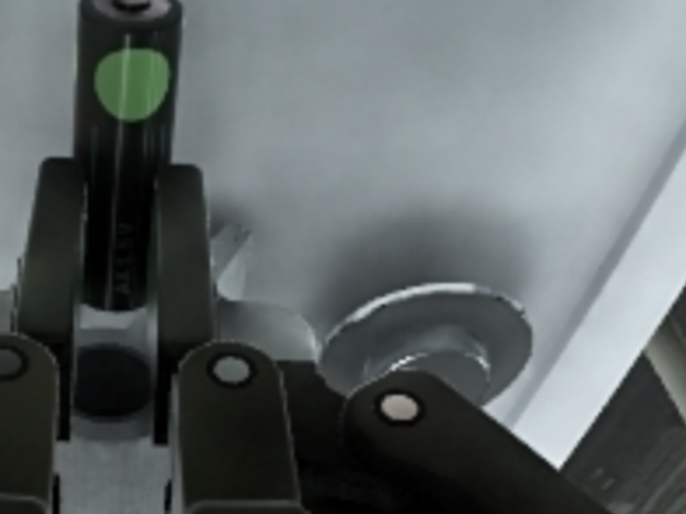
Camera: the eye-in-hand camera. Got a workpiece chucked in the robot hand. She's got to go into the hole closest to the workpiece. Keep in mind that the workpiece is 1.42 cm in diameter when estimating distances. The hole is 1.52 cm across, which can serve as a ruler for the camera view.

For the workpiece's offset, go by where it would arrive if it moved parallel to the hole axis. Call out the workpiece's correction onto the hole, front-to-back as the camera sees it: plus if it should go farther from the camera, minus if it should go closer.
-8.1 mm

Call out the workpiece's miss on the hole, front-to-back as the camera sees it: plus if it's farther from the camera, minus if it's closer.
+8.1 mm

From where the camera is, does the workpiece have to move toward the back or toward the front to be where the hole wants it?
front
